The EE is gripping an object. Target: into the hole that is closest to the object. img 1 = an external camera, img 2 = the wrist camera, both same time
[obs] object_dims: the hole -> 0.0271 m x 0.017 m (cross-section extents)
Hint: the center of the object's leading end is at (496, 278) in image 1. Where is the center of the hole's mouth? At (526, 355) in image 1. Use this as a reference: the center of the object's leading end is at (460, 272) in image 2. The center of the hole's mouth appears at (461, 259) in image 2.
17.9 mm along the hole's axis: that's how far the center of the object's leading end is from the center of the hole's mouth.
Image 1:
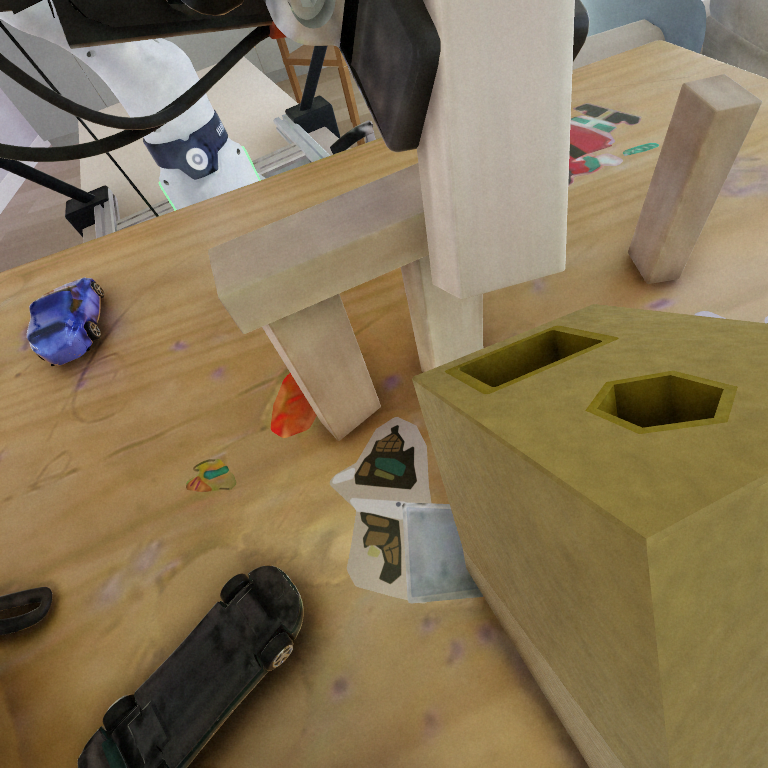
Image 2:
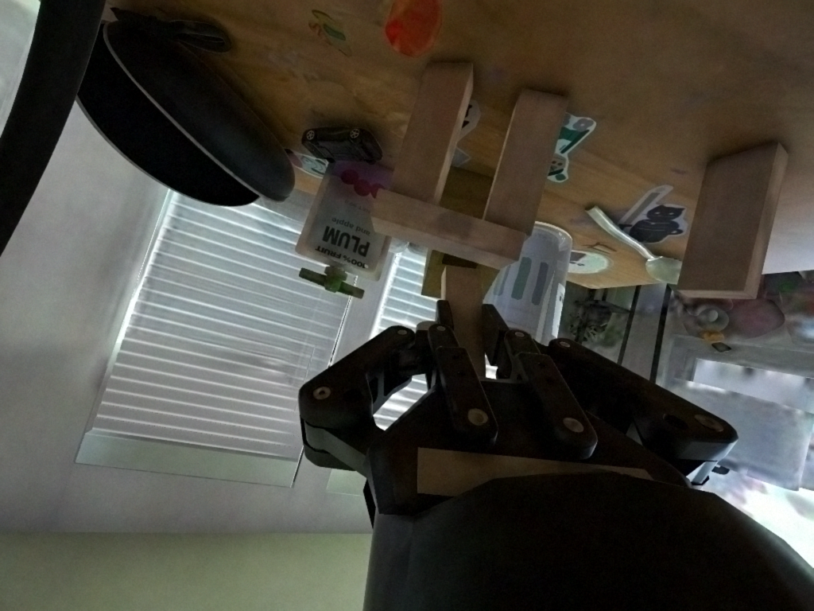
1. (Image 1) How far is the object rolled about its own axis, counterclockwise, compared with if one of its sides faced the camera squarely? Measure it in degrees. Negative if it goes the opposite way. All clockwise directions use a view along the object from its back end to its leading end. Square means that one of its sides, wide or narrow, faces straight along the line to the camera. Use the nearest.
31
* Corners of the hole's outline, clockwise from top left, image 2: (446, 247), (482, 254), (475, 269), (441, 263)
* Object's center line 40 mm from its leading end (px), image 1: (487, 53)
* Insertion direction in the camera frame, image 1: [0.29, 0.89, 0.34]
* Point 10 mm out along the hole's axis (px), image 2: (460, 268)

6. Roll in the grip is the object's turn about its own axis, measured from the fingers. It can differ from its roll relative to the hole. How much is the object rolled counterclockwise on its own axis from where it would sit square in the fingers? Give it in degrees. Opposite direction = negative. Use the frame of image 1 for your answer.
-5

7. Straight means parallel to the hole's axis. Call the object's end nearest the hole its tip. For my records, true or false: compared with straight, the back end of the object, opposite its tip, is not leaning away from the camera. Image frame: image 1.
True

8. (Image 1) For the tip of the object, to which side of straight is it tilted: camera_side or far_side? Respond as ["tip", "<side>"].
["tip", "far_side"]
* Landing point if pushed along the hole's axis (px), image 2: (461, 254)

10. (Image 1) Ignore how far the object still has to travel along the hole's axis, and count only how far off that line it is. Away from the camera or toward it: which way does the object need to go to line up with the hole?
toward
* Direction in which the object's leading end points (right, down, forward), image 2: [0.08, -0.90, 0.42]
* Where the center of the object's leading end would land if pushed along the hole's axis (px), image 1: (511, 353)

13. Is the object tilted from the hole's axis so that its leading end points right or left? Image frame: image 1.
Left

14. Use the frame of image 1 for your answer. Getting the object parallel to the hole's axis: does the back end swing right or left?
Left
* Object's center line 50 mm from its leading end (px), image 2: (461, 340)
